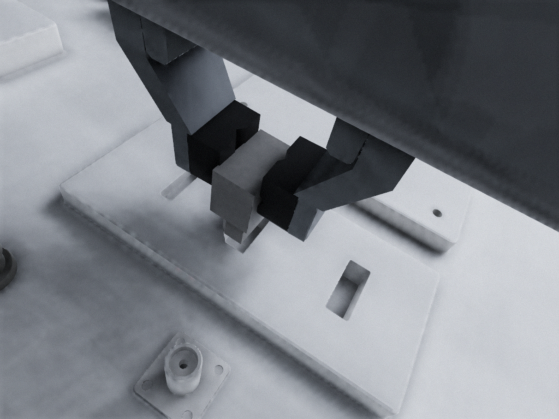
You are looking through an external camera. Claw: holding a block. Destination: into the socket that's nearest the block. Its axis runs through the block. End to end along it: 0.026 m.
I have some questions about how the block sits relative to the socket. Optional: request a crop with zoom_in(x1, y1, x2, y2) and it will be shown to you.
zoom_in(170, 130, 320, 280)
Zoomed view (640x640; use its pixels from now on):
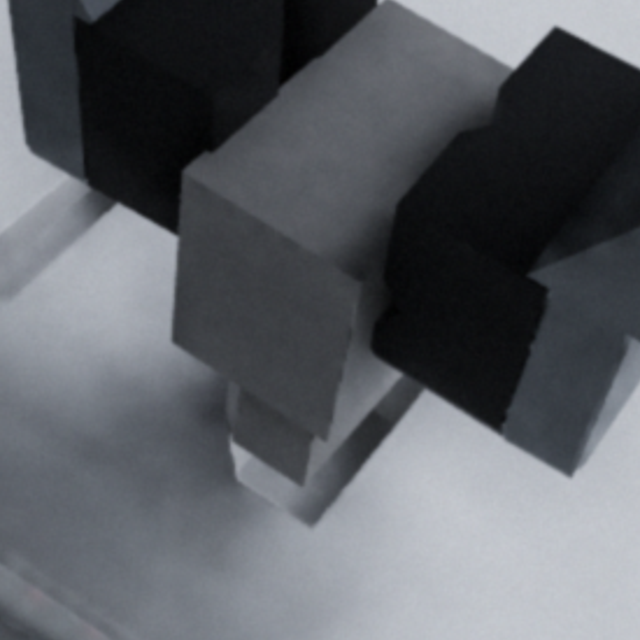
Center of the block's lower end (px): [323, 382]
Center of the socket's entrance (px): [328, 406]
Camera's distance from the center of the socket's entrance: 11.5 cm
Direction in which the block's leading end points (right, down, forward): [-0.19, 0.61, 0.77]
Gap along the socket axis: 0.46 cm
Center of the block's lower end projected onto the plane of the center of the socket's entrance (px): [315, 418]
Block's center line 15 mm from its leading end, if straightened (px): [354, 248]
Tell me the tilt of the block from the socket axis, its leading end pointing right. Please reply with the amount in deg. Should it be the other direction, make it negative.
+1
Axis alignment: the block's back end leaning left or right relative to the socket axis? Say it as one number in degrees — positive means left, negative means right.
+1
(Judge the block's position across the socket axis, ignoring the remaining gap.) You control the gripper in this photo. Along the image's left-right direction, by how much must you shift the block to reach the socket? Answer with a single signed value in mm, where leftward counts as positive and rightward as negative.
-0.7 mm
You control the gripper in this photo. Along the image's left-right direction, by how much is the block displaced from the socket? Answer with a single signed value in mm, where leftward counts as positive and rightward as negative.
+0.7 mm
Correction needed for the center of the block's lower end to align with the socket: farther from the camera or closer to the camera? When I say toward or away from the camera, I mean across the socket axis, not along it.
Farther
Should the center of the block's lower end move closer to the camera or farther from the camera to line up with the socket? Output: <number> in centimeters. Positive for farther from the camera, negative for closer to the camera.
+0.13
